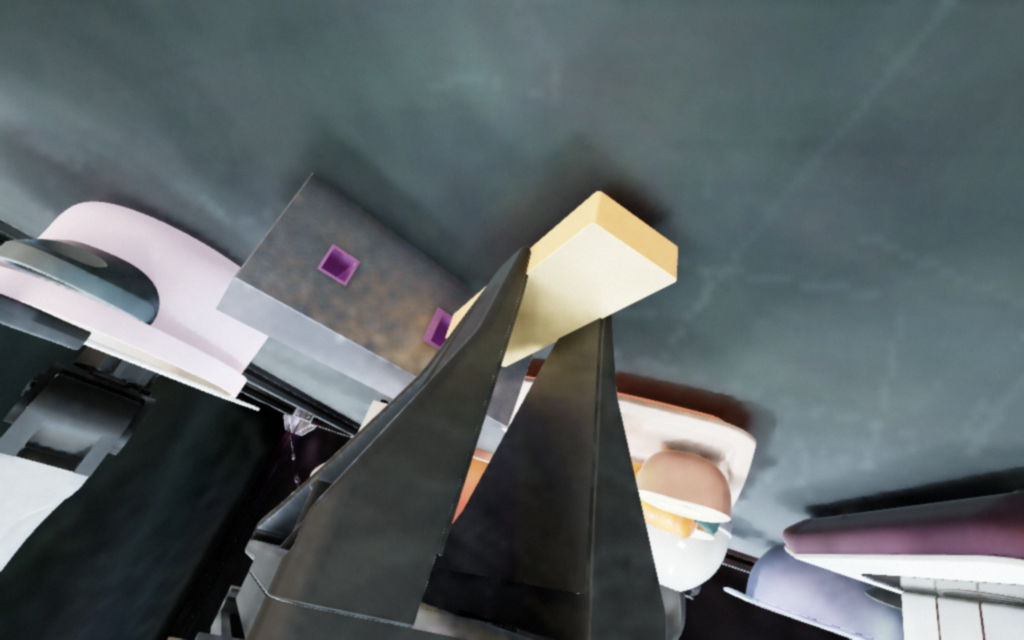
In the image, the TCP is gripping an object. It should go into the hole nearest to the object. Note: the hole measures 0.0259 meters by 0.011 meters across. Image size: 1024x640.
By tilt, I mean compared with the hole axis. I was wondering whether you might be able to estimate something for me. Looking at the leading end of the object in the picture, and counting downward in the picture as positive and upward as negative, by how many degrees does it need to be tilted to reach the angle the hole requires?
-12°
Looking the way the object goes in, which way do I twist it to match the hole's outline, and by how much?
Clockwise, 2°
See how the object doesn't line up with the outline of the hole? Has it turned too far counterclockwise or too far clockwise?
counterclockwise
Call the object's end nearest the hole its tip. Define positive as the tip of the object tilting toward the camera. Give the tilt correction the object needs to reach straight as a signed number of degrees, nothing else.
5
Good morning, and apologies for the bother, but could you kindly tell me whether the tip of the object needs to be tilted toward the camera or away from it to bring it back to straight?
Toward
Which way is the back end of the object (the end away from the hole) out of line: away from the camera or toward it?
Toward it
